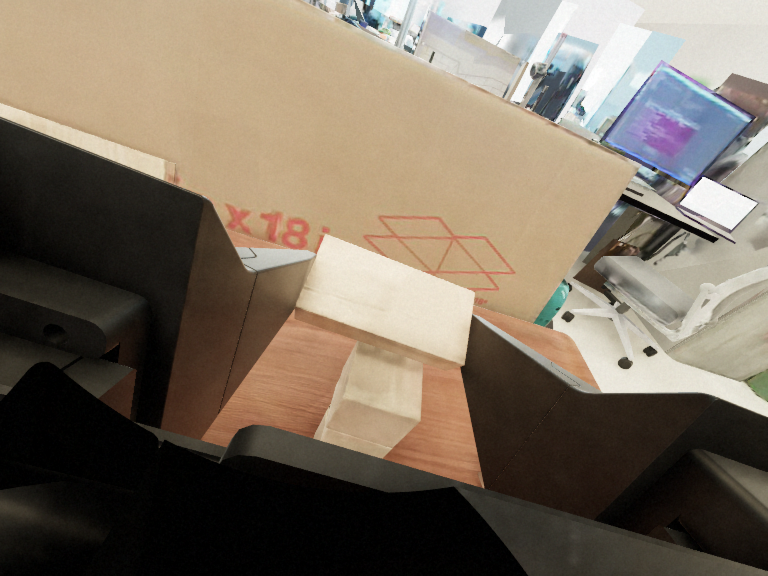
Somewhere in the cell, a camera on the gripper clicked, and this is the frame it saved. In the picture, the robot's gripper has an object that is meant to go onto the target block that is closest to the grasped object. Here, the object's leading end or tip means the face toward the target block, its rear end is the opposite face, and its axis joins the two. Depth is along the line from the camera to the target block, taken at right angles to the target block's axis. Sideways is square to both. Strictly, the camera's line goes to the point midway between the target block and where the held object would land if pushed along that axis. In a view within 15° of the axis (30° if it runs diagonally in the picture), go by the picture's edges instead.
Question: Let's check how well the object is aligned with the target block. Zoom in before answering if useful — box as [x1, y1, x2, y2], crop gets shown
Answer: [190, 220, 460, 490]
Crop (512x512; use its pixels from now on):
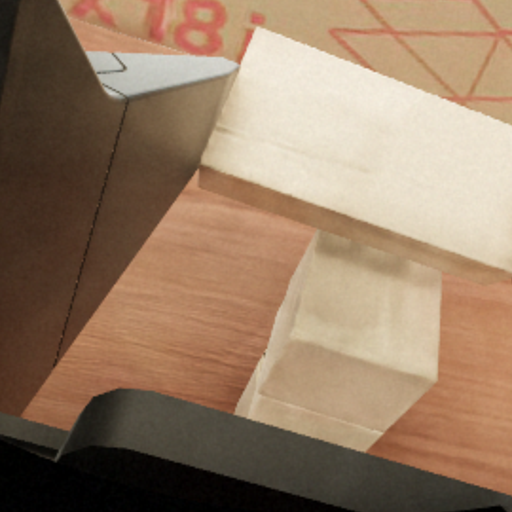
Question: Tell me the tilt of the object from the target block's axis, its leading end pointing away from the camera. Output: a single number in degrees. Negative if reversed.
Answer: 23
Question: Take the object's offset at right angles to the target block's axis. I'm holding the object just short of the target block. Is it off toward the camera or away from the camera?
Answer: It's off away from the camera.
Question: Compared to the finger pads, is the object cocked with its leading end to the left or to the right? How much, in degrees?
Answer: 0°
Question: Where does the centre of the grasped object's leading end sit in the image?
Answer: [366, 172]
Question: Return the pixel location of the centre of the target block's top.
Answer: [375, 292]
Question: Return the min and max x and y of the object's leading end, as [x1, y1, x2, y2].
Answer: [196, 61, 507, 287]
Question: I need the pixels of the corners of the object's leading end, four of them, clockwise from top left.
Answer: [250, 61], [507, 159], [485, 287], [196, 188]
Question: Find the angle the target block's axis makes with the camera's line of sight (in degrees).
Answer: 38°
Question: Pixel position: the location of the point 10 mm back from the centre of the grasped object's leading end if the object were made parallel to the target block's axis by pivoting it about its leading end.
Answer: [384, 139]
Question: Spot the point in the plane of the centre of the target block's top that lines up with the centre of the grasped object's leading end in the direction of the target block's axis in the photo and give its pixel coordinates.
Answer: [339, 220]
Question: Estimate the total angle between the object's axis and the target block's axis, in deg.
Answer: 24°
